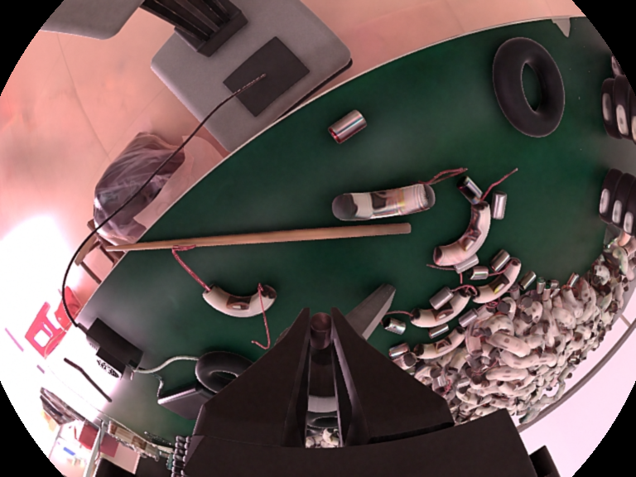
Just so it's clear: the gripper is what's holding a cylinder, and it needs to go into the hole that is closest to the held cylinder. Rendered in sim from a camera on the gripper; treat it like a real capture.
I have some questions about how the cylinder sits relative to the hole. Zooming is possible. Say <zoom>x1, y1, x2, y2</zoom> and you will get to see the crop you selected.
<zoom>280, 290, 380, 390</zoom>
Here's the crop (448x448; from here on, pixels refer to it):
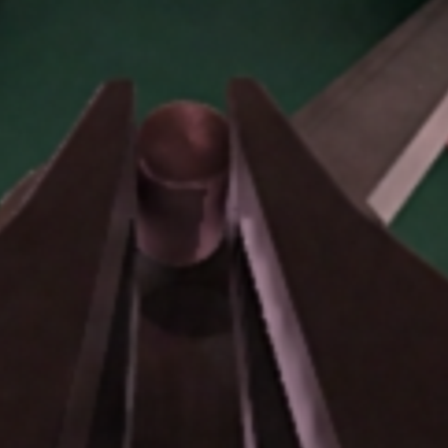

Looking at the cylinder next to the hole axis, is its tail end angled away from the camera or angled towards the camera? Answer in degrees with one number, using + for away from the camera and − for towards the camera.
-8

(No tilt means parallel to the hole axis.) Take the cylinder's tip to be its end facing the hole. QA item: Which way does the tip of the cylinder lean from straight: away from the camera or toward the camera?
The tip leans 8° away from the camera.

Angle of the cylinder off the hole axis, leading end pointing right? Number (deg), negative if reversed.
0

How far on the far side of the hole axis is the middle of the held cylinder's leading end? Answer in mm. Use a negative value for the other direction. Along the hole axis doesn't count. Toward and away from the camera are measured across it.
5.1

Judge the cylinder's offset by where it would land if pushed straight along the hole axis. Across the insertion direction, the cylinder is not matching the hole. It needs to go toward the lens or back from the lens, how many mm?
Toward the lens, 5.1 mm.
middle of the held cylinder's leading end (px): (177, 227)
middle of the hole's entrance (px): (195, 283)
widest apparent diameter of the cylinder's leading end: 93 px
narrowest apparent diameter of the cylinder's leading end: 77 px
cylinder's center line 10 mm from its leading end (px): (182, 183)
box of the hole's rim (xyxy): [128, 232, 261, 337]
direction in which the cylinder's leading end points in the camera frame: [-0.05, 0.81, 0.58]
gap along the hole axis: 3.8 mm
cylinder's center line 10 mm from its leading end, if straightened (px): (184, 173)
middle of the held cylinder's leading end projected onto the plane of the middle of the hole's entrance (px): (174, 246)
